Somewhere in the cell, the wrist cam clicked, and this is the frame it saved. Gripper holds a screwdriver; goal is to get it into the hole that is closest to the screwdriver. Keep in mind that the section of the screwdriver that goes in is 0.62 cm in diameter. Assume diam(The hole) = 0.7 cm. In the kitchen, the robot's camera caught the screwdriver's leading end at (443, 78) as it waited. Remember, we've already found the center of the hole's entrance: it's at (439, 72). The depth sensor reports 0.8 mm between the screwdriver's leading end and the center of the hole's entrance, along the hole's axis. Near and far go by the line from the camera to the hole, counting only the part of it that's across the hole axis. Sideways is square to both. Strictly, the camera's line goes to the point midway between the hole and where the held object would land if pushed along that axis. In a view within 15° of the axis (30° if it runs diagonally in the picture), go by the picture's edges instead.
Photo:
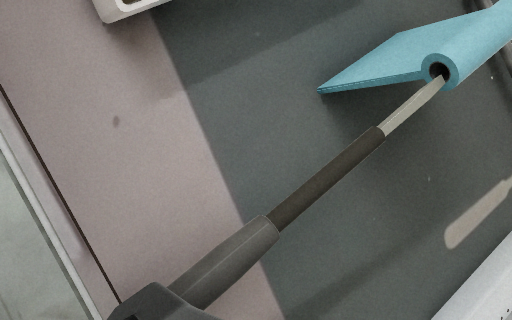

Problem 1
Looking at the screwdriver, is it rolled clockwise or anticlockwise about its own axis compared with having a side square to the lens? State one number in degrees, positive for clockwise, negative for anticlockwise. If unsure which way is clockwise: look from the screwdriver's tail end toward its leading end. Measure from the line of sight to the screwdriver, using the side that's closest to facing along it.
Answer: 26
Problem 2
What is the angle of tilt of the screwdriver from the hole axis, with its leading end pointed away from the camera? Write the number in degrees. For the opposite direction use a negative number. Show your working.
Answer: Leading end at (443, 78)
50 mm back along its center line: (327, 177)
If it were straight, that would be at (341, 161)
The difference has a component of 25.2 px further from the camera
At about 1.92 px/mm, that's 25.2 / 1.92 = 13.1 mm
Its tail end leans asin(13.1 / 50) = 15° that way, so its leading end points nearer to the camera
Answer: -15
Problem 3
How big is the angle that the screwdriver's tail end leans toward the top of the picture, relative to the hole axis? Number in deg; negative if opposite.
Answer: -1
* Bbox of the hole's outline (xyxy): [429, 62, 449, 82]
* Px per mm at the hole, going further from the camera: 2.5
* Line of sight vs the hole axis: 41°
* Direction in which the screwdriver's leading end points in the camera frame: [0.76, -0.62, 0.20]
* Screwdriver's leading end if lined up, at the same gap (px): (437, 73)
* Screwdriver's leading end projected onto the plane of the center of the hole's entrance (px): (444, 77)
